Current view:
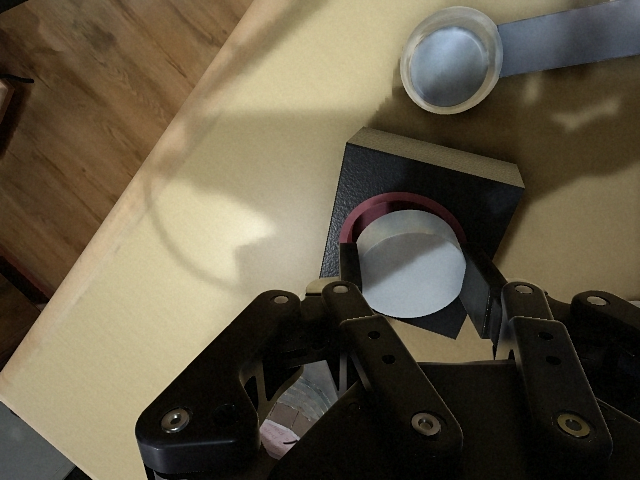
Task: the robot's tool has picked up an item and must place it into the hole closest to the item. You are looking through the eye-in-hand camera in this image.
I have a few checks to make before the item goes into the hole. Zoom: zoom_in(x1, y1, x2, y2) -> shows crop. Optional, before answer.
zoom_in(250, 110, 510, 370)
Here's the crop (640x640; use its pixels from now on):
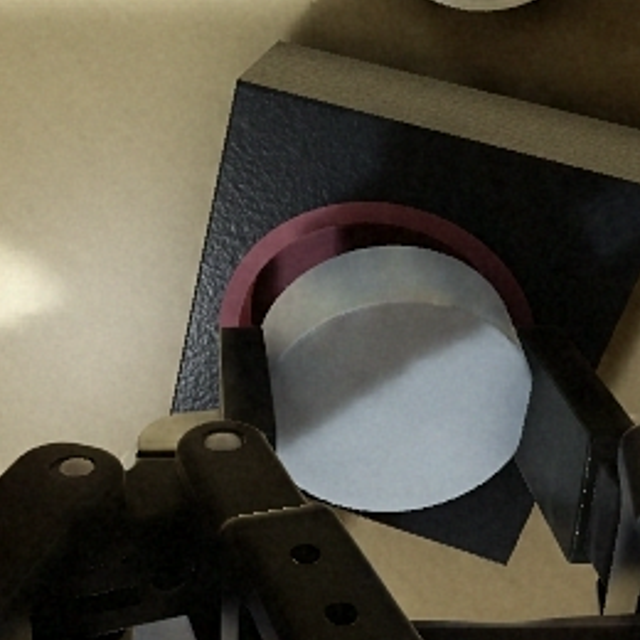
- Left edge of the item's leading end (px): (257, 338)
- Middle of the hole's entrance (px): (370, 350)
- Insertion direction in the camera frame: [0.31, -0.44, 0.84]
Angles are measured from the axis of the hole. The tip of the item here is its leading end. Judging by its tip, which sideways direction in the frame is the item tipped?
Left
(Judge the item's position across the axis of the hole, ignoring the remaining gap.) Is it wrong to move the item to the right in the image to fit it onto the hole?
Yes
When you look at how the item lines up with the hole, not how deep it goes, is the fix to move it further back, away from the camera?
Yes
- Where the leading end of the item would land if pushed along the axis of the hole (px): (386, 337)
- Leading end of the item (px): (382, 354)
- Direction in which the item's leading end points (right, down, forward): [0.05, -0.56, 0.83]
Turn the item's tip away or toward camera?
away
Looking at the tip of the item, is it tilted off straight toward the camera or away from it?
Toward
